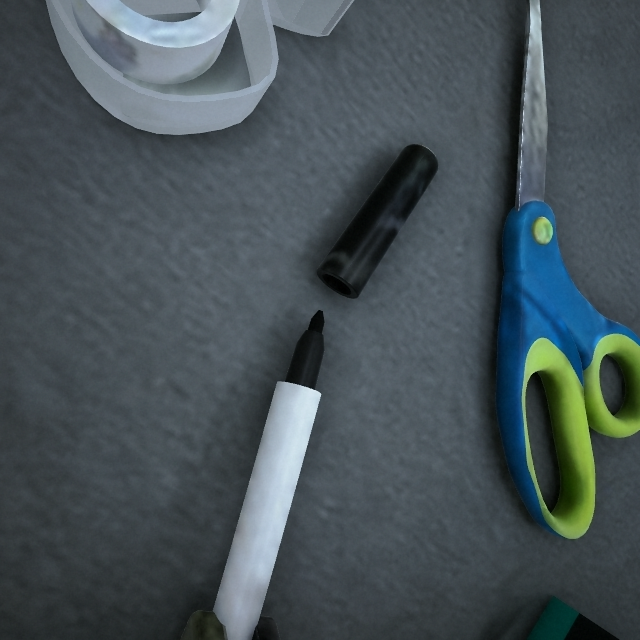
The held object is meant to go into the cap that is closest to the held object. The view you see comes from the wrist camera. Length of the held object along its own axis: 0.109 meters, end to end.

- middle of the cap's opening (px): x=336, y=284
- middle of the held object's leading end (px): x=320, y=310
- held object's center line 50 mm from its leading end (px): x=270, y=490
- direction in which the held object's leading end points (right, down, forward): [0.25, -0.92, 0.28]
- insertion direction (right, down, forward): [0.54, -0.82, 0.21]
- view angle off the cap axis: 72.9°
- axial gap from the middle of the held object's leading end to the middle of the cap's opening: 9.7 mm
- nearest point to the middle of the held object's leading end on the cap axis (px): x=318, y=311
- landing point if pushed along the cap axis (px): x=338, y=283
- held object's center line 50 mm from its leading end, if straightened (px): x=218, y=465
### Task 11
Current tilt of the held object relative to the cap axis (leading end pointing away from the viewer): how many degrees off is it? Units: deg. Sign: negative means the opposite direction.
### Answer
+5.2
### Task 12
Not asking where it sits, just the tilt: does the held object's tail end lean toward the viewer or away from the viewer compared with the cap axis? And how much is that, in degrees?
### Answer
toward, 5.2°
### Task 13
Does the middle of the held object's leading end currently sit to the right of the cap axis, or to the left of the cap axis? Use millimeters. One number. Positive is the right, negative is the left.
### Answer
+0.3
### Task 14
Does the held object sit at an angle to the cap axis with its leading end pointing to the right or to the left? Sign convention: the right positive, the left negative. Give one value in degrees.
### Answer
-17.2
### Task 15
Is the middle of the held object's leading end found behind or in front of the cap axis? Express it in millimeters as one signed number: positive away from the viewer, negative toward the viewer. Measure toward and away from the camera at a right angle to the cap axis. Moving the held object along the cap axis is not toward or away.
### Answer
-1.9
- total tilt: 18.0°
